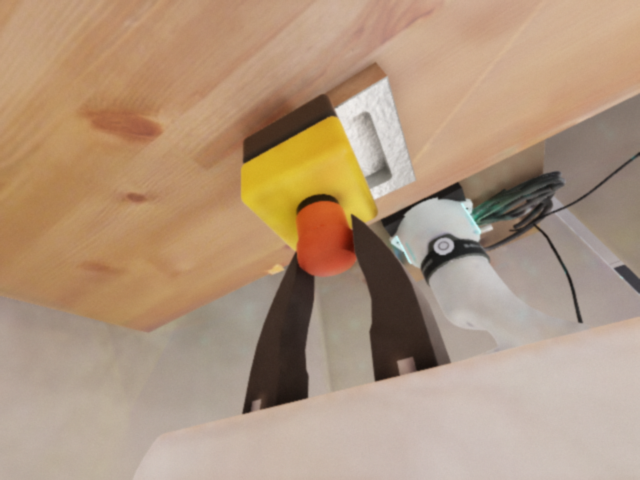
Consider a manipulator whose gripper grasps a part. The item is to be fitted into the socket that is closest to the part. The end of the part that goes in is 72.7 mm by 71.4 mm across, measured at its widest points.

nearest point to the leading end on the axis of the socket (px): [343, 172]
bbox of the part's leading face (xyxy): [241, 90, 357, 194]
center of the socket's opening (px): [342, 168]
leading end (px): [304, 151]
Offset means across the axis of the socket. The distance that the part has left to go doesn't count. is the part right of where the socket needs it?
no
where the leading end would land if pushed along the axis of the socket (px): [303, 147]
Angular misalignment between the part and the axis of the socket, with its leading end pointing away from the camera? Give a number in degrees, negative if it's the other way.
-5.1
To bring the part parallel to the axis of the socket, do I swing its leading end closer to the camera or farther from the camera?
farther
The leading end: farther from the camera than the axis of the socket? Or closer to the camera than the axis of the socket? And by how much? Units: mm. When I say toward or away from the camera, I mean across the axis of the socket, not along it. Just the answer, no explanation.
closer, 32 mm
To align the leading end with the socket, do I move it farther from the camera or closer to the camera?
farther
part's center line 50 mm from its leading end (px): [312, 194]
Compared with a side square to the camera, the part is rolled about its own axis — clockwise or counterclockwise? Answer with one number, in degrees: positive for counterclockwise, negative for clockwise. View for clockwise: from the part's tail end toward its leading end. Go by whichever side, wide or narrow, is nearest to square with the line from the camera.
19.0
